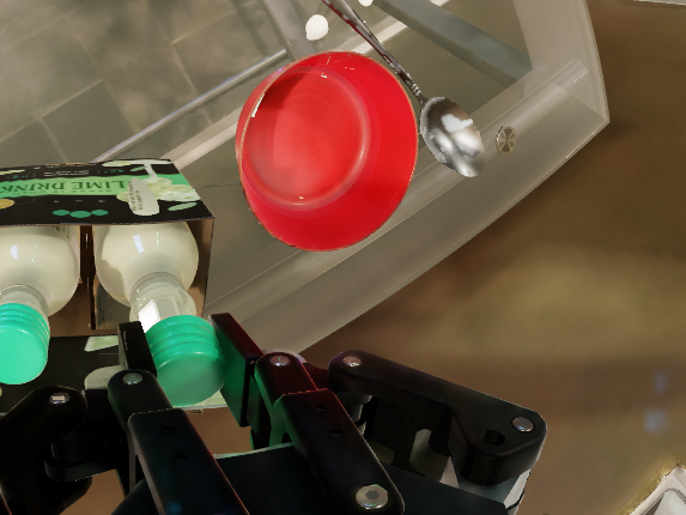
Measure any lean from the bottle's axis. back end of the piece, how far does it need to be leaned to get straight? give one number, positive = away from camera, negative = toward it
-11°

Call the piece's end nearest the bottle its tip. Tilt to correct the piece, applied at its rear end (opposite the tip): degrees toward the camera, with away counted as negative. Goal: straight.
11°

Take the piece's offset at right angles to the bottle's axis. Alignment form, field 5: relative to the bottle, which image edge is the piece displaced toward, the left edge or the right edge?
Right edge

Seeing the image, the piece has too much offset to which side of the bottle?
The right

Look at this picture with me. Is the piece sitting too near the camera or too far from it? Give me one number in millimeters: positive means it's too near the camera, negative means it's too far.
+5.9 mm

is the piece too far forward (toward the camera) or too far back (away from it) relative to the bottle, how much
too far forward, 5.9 mm
